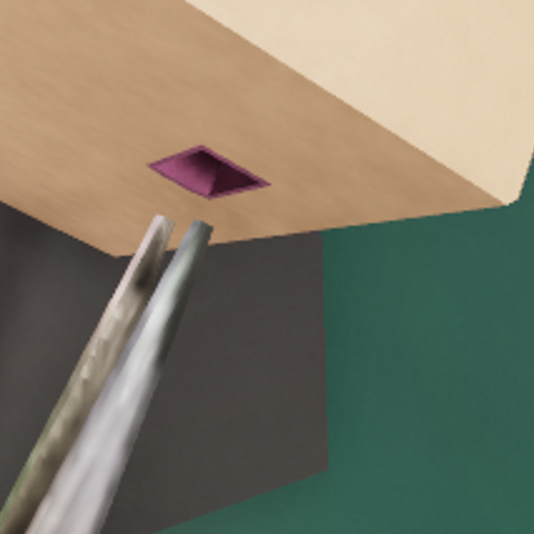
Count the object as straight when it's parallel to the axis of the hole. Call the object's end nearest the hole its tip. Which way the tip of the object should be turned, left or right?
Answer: It should be turned to the left.
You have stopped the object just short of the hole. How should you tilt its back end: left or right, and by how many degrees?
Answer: Right, 3°
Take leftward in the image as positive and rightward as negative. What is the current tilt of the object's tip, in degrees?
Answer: -3°
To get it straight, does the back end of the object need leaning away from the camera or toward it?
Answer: Toward the camera
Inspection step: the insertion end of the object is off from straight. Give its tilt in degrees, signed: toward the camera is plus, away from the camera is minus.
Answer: 6°
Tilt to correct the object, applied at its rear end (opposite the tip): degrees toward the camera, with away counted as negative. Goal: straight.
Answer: 6°
